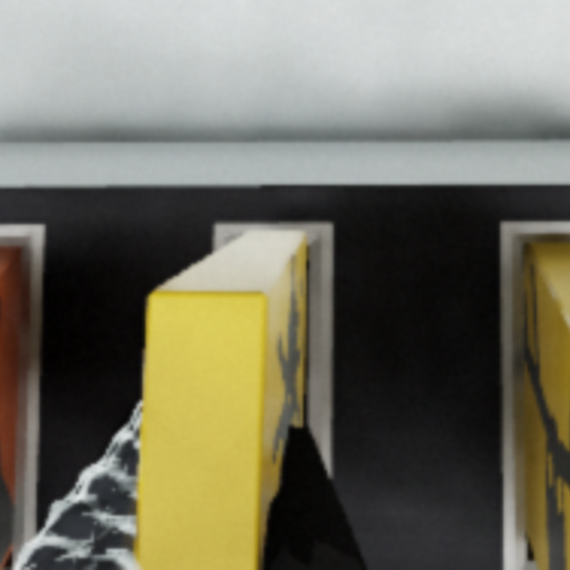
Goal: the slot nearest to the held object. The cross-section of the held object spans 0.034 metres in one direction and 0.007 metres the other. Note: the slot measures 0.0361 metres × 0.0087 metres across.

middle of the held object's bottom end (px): x=272, y=389
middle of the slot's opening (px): x=271, y=407
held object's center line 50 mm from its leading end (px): x=243, y=475
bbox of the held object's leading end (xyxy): [236, 230, 307, 559]
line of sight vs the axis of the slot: 18°
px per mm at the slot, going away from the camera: 9.0
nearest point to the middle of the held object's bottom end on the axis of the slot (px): x=269, y=424
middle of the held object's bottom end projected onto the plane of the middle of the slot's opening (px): x=274, y=373

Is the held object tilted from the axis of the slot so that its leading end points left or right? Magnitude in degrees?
right, 2°

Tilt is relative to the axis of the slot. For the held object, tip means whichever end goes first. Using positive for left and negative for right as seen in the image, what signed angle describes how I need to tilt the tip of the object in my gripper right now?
2°

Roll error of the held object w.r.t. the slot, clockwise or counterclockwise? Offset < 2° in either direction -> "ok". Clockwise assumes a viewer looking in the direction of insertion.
ok

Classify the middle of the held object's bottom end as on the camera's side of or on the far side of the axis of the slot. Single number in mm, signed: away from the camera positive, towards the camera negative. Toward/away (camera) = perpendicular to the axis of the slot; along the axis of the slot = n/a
-3.8

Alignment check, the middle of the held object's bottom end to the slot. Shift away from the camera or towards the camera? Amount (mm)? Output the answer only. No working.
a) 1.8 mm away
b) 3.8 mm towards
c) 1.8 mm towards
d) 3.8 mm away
d

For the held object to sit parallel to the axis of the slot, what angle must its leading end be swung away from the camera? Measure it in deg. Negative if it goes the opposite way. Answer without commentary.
-10
